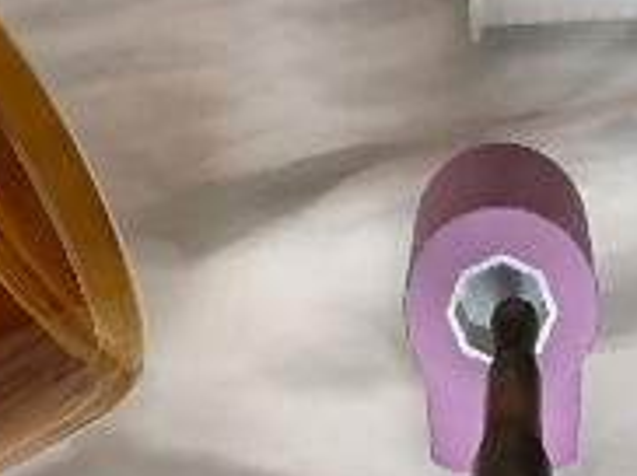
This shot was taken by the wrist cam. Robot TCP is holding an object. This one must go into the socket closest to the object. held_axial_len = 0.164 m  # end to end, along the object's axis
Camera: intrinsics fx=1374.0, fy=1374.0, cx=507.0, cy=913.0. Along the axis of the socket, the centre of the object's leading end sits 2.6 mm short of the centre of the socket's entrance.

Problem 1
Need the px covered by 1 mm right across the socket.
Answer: 7.2
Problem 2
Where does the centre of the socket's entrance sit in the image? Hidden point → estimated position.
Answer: (501, 312)
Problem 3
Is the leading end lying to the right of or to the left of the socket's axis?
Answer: right
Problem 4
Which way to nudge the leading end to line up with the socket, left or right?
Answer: left
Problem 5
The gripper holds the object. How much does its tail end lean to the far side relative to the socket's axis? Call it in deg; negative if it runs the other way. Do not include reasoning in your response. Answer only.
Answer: -1.2
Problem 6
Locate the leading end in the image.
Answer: (514, 319)
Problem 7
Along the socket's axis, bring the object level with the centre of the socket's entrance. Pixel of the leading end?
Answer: (514, 312)
